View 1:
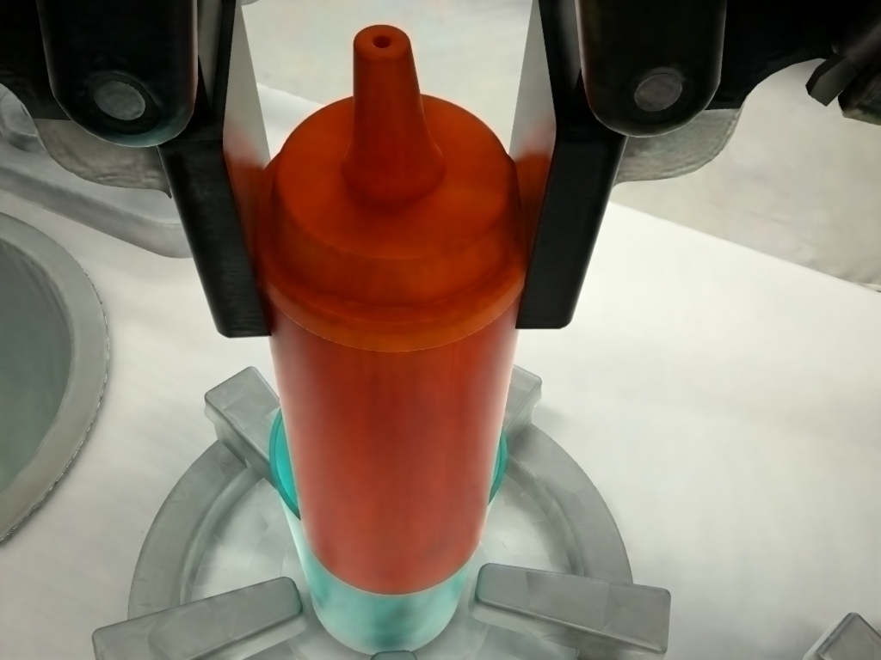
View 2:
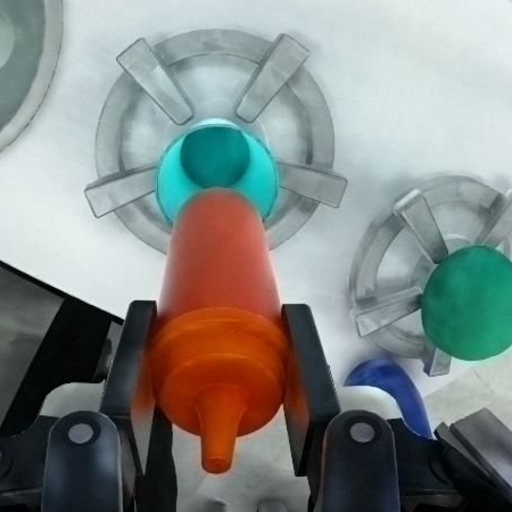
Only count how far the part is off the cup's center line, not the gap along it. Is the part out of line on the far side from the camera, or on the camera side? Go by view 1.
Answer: On the camera side, 16.9 mm.
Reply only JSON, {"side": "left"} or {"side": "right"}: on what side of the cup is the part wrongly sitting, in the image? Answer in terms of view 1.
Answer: {"side": "right"}
